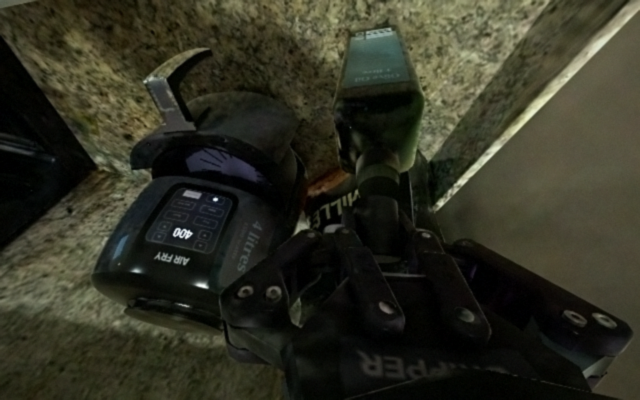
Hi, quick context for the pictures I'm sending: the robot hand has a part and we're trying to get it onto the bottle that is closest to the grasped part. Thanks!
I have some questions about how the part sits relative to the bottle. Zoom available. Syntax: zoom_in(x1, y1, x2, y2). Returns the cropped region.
zoom_in(300, 150, 450, 300)
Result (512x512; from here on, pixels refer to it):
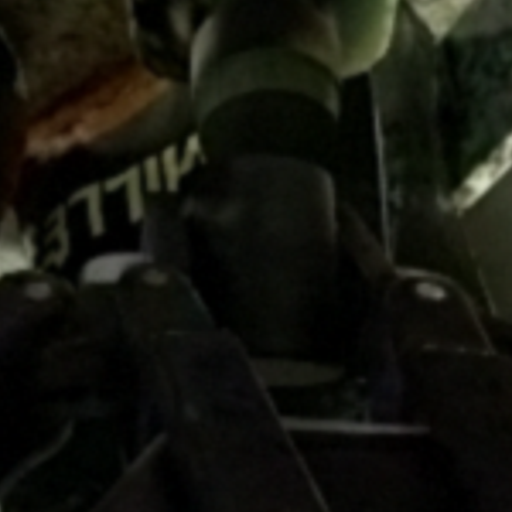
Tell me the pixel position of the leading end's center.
(252, 186)
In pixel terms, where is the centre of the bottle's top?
(267, 139)
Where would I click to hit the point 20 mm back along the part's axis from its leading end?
(255, 281)
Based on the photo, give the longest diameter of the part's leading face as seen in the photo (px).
155
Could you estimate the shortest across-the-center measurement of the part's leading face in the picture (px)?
59
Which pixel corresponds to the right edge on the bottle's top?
(340, 136)
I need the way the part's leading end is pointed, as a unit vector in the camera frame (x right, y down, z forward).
[0.06, -0.91, 0.40]
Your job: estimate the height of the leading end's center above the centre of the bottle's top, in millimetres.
6
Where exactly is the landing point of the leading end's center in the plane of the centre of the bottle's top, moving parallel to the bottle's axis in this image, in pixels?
(251, 166)
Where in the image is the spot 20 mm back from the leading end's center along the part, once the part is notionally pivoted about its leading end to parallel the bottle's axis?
(254, 267)
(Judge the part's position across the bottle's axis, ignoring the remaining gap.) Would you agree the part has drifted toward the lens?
No
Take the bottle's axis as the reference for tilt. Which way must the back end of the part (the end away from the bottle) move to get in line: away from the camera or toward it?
Toward it
